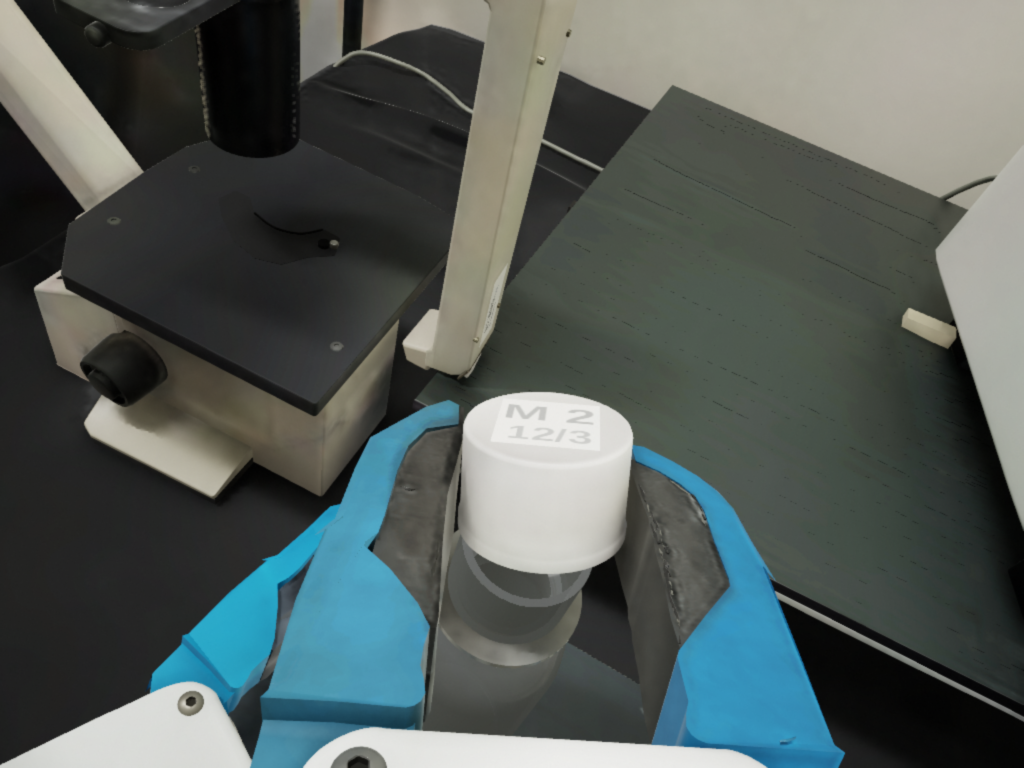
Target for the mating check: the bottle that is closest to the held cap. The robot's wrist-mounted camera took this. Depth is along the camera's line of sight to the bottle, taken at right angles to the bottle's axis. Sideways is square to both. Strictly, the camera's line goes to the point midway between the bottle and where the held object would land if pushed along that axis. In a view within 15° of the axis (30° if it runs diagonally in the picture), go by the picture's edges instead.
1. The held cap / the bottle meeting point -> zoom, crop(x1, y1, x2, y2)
crop(380, 370, 700, 690)
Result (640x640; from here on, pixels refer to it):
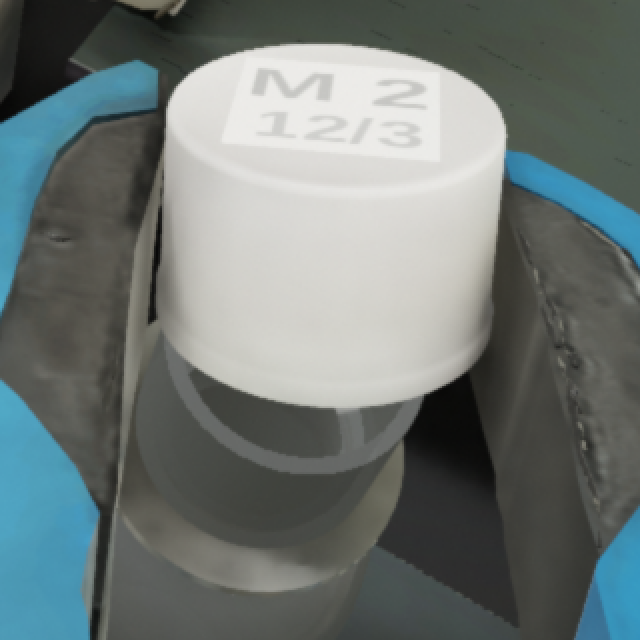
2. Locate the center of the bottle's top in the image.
[297, 345]
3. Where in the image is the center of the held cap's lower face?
[323, 303]
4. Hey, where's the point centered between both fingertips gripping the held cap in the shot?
[328, 181]
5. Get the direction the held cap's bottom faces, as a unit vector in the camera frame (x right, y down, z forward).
[-0.04, 0.92, 0.38]
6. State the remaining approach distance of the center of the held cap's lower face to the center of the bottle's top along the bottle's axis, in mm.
11.2 mm
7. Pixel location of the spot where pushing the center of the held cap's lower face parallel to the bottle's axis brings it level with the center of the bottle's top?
[301, 346]
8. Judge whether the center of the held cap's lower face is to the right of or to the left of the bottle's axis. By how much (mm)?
Right, 0.6 mm
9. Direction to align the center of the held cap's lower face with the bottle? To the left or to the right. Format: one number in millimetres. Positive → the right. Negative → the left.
-0.6
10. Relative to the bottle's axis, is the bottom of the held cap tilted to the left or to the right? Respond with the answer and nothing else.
Right
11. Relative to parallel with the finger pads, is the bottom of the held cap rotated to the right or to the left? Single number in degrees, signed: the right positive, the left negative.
2.2
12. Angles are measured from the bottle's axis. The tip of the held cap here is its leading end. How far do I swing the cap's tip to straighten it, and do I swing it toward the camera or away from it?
21.5°, away from the camera
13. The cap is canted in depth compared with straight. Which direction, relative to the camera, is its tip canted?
Toward the camera
